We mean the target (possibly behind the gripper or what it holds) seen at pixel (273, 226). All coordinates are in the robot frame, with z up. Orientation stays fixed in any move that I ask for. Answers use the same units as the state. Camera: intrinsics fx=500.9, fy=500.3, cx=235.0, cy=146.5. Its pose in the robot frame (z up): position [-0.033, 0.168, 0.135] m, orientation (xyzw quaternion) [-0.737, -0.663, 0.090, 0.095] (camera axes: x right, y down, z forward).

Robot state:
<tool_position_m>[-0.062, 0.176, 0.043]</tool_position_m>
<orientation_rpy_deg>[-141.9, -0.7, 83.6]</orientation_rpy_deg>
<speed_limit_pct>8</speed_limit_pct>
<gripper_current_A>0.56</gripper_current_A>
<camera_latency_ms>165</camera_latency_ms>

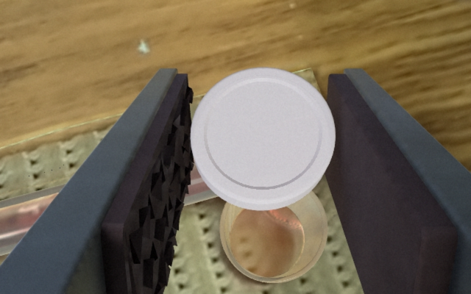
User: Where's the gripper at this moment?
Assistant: [-0.062, 0.176, 0.043]
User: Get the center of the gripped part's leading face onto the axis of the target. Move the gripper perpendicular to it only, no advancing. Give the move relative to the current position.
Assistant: [0.013, 0.002, 0.000]
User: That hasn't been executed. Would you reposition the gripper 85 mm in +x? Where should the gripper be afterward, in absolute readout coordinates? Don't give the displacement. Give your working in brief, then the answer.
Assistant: Now at [-0.062, 0.176, 0.043]
Move by [0.085, 0.000, 0.000]
x: -0.062 + 0.085 = 0.023
y: 0.176 + 0.000 = 0.176
z: 0.043 + 0.000 = 0.043
Answer: [0.023, 0.176, 0.043]
